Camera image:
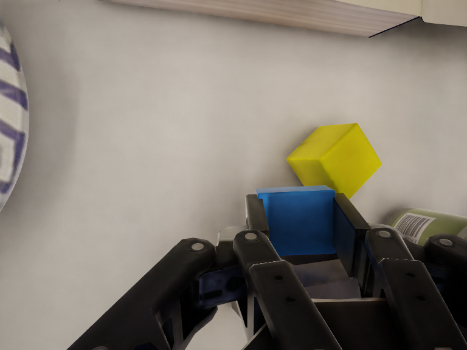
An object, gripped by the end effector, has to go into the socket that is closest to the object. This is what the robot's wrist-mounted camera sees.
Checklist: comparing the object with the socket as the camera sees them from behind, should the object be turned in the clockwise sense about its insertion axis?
No
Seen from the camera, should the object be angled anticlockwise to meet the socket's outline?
Yes
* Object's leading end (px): (294, 250)
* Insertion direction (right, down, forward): [0.03, 1.00, 0.05]
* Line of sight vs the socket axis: 74°
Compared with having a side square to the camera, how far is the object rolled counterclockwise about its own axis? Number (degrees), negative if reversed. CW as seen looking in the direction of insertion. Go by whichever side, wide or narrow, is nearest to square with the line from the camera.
+10
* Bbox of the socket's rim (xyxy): [276, 247, 358, 265]
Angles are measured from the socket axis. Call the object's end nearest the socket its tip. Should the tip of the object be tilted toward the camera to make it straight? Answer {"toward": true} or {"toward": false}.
{"toward": true}
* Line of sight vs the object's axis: 72°
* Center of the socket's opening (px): (317, 255)
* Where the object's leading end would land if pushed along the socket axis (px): (295, 269)
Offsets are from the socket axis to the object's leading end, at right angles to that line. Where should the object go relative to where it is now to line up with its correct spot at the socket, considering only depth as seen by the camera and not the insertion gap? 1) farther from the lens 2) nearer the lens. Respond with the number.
1
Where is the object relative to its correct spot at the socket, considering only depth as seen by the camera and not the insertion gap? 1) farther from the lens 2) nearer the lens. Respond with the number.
2
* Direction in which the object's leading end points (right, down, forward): [0.04, 0.99, 0.12]
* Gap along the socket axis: 9.4 mm
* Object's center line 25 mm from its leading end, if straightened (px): (293, 197)
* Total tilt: 4°
